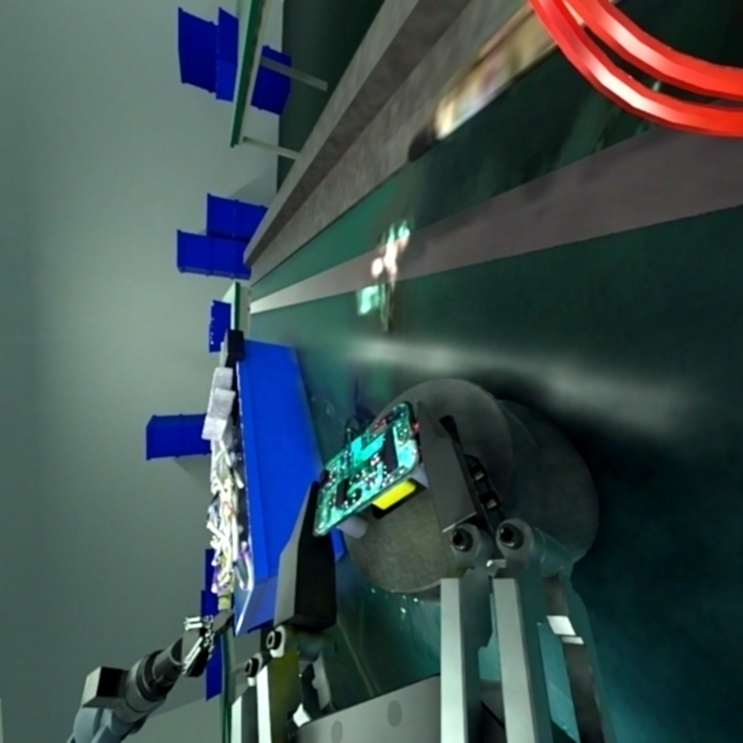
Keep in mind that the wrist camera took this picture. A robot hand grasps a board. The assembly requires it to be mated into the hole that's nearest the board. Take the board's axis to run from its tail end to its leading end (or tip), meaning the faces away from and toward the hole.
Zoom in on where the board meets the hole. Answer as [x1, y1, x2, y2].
[280, 370, 530, 620]
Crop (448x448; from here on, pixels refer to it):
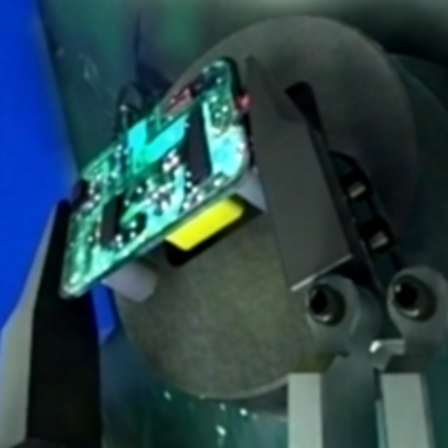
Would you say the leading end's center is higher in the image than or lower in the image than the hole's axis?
lower
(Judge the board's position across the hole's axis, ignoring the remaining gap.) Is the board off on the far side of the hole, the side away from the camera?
No
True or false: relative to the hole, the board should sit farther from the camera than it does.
True
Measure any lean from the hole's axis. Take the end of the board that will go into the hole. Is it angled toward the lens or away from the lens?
Toward the lens
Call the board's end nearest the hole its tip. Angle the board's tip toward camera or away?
away
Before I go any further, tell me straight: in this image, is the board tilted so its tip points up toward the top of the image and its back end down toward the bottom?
No
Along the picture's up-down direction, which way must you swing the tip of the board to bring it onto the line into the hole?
Upward
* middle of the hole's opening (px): (234, 175)
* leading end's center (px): (205, 212)
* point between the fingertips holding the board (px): (150, 128)
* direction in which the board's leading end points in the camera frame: [0.72, 0.59, 0.37]
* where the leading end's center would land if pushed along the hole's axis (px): (218, 219)
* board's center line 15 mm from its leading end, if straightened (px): (164, 191)
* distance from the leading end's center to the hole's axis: 12.3 mm
